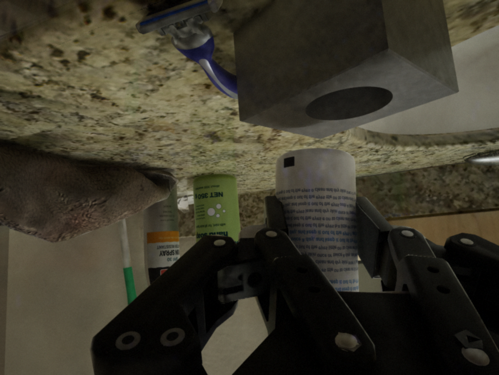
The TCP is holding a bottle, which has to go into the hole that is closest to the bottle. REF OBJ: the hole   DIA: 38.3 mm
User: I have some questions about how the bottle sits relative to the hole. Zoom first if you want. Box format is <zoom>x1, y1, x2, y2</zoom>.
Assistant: <zoom>220, 80, 460, 320</zoom>
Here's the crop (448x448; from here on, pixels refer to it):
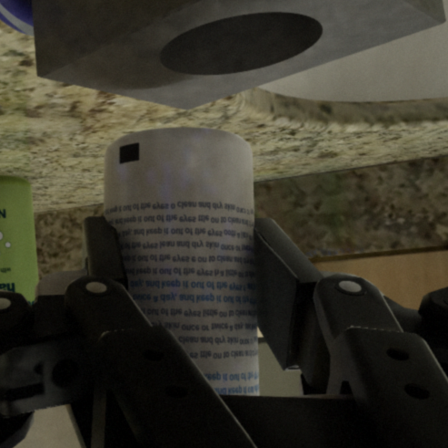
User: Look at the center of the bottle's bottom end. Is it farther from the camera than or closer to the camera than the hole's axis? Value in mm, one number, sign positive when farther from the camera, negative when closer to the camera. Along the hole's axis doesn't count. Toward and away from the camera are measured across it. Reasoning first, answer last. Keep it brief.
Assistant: Leading end at (176, 142), hole at (238, 47)
Gap along the axis ≈ 19.1 mm
Pushed straight in, it lands at (169, 72)
Its miss has a component of 13.7 px farther from the camera
Scale that way ≈ 1.35 px/mm
Offset = 13.7 / 1.35 = 10.1 mm
Final answer: 10.1
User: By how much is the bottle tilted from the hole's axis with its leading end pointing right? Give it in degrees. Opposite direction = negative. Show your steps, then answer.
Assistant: Leading end at (176, 142)
30 mm back along its center line: (177, 258)
If it were straight, that would be at (188, 258)
The difference has a component of 10.9 px left
At about 4.02 px/mm, that's 10.9 / 4.02 = 2.7 mm
Its back end leans asin(2.7 / 30) = 5° that way, so its leading end points right
Final answer: 5
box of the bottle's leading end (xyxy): [108, 123, 247, 157]
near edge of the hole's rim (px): (239, 15)
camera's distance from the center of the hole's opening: 17.2 cm
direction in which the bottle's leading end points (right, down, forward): [0.02, -0.99, 0.16]
